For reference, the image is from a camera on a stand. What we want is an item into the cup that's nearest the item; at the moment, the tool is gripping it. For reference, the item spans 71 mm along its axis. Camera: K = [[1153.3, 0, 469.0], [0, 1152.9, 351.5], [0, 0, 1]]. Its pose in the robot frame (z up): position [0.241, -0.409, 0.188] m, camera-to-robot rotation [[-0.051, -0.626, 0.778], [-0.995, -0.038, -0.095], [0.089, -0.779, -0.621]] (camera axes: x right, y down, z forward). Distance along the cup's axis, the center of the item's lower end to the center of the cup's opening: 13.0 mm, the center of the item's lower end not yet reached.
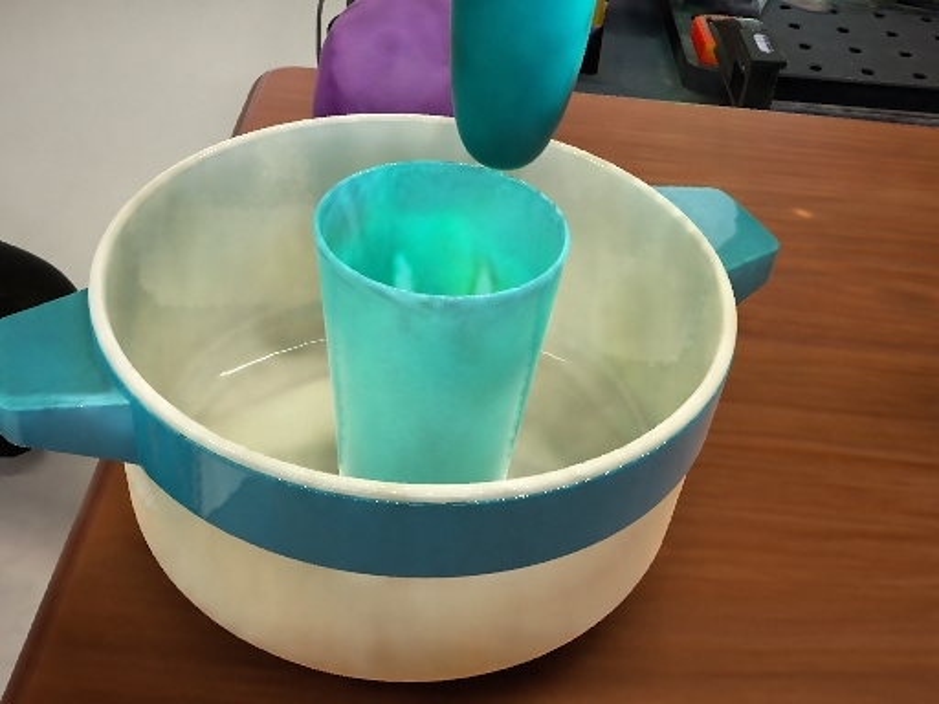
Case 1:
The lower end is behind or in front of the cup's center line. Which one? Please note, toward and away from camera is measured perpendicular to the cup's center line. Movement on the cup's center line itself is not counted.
behind

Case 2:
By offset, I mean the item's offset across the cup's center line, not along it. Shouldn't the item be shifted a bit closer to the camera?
Yes

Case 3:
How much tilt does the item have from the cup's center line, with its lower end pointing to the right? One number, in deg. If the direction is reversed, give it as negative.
-1

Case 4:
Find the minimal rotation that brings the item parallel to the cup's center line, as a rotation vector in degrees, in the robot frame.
[0, 1, 0]

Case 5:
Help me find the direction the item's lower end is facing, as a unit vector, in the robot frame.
[0.01, 0.01, -1.00]

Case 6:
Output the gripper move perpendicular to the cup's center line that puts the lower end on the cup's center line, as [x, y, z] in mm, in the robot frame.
[-1.5, 9.6, 0.0]
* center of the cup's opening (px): (443, 223)
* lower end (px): (500, 161)
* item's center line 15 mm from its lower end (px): (509, 87)
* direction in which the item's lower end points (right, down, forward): [-0.10, 0.77, 0.63]
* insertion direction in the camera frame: [-0.09, 0.78, 0.62]
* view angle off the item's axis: 61 deg
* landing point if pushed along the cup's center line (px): (492, 221)
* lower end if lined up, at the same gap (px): (448, 163)
